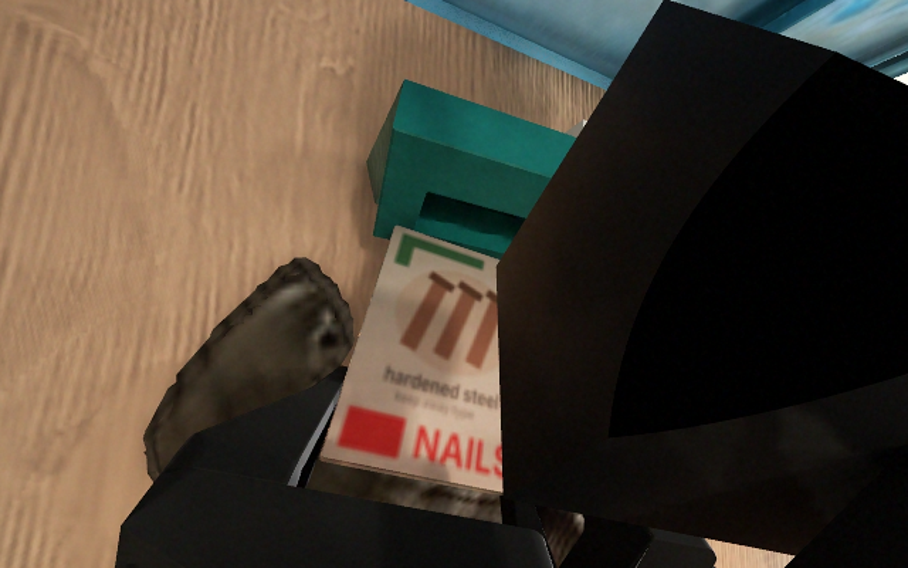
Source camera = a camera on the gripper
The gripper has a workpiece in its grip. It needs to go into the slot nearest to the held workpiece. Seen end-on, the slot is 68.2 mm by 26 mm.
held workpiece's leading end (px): [458, 262]
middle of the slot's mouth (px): [493, 231]
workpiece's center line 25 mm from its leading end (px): [450, 308]
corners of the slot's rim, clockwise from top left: [426, 191], [576, 232], [546, 263], [413, 231]
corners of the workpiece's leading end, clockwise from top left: [394, 223], [534, 270], [510, 293], [385, 254]
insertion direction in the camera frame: [0.06, -0.85, 0.53]
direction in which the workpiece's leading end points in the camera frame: [0.15, -0.84, 0.52]
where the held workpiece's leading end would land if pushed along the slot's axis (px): [459, 250]
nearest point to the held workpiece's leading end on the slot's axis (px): [493, 243]

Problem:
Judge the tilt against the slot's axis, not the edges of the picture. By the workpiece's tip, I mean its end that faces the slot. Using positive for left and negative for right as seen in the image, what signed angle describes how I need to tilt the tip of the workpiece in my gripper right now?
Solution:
5°

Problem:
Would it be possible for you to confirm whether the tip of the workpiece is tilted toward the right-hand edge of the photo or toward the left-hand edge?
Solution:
It is tilted toward the right-hand edge.

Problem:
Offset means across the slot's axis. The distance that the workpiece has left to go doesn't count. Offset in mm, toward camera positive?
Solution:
-15 mm

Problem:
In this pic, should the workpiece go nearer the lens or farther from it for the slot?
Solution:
Nearer

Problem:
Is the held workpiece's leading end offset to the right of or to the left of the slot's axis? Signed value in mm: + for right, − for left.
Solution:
-16

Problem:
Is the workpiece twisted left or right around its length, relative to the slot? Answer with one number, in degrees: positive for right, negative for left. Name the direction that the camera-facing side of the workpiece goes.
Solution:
1

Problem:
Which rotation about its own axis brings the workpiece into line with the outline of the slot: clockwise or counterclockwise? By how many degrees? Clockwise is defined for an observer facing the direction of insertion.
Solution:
1° counterclockwise
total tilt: 5°
